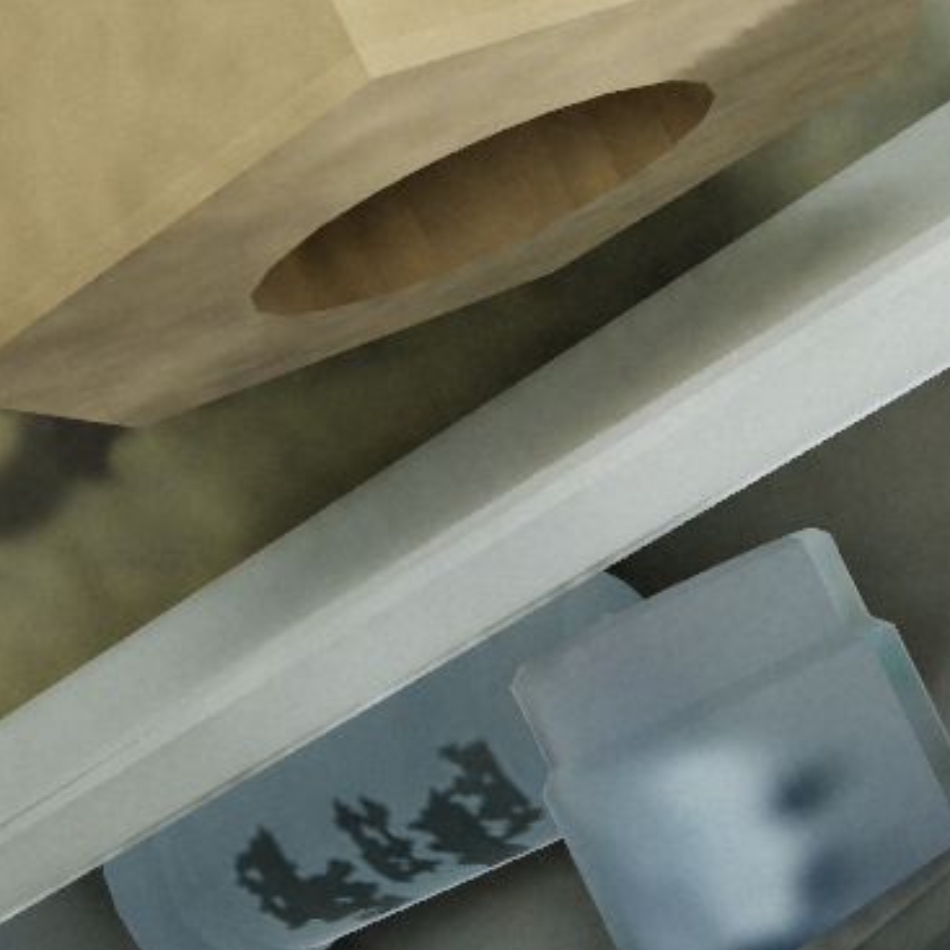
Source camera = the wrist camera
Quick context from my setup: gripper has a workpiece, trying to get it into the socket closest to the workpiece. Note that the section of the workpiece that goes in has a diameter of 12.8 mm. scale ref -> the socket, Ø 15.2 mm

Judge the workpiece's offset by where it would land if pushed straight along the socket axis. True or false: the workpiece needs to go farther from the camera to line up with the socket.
False
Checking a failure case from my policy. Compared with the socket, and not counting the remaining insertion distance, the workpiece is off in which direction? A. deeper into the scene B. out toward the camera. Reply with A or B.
A
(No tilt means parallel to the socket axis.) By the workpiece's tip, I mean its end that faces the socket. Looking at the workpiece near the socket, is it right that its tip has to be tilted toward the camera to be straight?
Yes
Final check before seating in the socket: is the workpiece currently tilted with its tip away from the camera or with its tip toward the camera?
It is tilted with its tip 3° away from the camera.
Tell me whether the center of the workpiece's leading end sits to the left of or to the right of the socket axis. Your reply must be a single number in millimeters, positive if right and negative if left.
-0.5
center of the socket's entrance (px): (488,202)
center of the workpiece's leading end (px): (665,599)
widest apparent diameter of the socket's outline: 505 px
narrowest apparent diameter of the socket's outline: 107 px
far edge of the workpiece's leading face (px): (670,606)
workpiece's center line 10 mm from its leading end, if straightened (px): (799,870)
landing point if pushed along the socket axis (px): (487,237)
